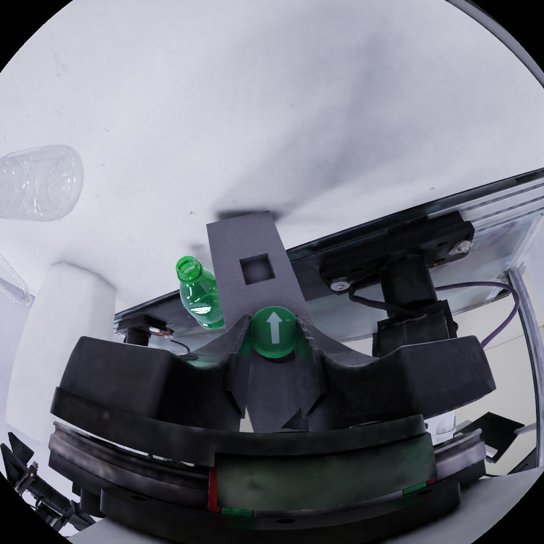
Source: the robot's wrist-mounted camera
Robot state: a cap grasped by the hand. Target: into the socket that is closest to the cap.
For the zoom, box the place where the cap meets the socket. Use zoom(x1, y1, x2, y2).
zoom(200, 290, 300, 390)
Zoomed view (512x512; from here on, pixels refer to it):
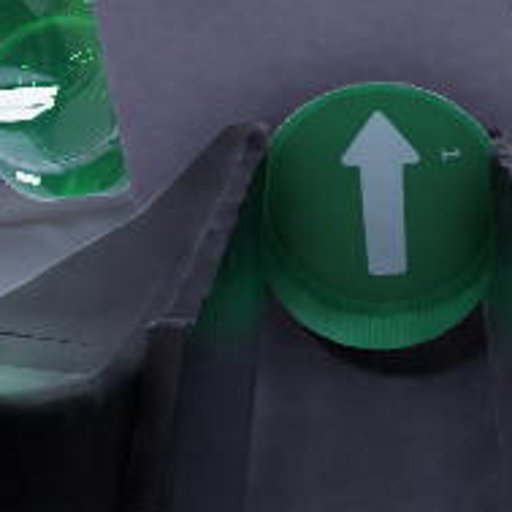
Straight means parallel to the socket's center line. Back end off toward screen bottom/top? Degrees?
Toward screen top, 6°
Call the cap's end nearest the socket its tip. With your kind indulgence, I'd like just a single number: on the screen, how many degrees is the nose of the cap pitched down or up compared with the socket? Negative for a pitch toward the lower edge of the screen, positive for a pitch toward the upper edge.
-6°
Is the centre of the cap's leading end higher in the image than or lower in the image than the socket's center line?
lower
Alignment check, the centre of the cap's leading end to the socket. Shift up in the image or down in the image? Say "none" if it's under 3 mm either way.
none
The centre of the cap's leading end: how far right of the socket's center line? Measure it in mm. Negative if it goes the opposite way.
-3.8
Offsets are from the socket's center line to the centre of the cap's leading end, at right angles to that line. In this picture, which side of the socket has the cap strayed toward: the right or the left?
It has strayed toward the left.
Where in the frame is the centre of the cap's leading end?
[379, 232]
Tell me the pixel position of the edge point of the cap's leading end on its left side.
[256, 230]
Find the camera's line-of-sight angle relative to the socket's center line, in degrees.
13°
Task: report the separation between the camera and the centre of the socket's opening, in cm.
16.2 cm
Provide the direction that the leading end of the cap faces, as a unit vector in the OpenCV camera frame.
[-0.02, 0.59, 0.81]
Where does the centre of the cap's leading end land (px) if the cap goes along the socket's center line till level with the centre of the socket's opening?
[376, 261]
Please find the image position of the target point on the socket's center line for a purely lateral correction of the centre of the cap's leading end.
[410, 222]
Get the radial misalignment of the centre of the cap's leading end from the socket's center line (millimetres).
4.0 mm
